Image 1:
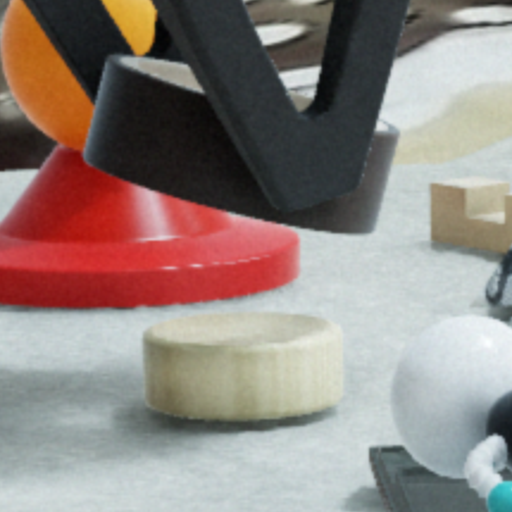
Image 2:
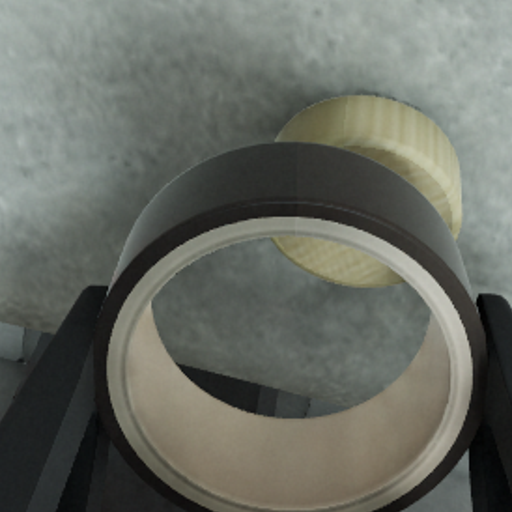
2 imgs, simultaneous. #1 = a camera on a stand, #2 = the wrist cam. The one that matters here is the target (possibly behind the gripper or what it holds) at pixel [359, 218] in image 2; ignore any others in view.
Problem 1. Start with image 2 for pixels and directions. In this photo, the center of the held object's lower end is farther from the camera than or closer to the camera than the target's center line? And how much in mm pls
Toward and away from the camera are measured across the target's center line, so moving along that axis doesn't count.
Closer, 1.9 mm
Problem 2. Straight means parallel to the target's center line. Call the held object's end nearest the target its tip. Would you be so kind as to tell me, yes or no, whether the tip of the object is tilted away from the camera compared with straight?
Yes
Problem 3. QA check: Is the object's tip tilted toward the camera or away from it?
The tip is tilted 14.9° away from the camera.
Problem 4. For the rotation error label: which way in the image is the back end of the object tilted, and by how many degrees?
Right, 4.9°
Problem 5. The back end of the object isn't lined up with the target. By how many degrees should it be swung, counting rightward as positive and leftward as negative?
-4.9°
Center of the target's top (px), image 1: [242, 328]
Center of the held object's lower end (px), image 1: [228, 194]
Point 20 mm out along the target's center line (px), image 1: [239, 204]
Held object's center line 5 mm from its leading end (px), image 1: [236, 164]
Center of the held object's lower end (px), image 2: [290, 300]
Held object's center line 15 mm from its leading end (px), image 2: [288, 370]
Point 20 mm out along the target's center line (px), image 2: [351, 316]
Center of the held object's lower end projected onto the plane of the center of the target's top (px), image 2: [306, 202]
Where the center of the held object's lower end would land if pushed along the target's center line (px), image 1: [231, 318]
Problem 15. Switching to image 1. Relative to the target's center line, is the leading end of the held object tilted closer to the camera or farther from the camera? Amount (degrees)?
Closer, 1.3°
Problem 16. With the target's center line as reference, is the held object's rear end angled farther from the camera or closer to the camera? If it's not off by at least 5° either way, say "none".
none
